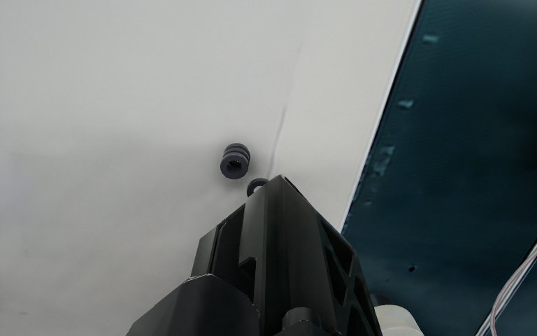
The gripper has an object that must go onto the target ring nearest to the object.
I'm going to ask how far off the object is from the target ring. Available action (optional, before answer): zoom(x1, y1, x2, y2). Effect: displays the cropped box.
zoom(180, 90, 330, 240)
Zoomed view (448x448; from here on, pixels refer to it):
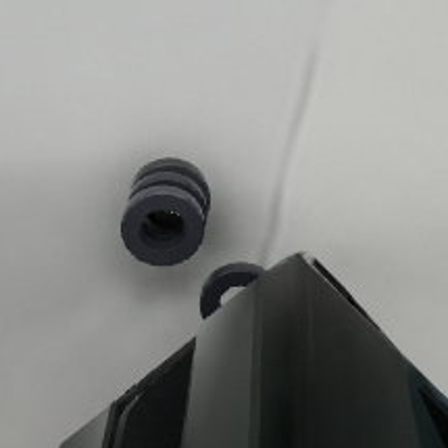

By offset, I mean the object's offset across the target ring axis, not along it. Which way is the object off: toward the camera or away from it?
Away from the camera, 8 mm.

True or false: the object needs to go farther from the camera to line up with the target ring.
False

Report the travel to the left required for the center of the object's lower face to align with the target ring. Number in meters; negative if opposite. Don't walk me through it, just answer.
0.008

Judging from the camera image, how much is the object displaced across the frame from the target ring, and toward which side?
8 mm toward the right

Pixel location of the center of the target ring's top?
(162, 230)

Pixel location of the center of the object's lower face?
(241, 297)

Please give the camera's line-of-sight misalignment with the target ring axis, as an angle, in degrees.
27

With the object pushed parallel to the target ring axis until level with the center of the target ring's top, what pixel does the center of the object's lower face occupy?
(240, 288)
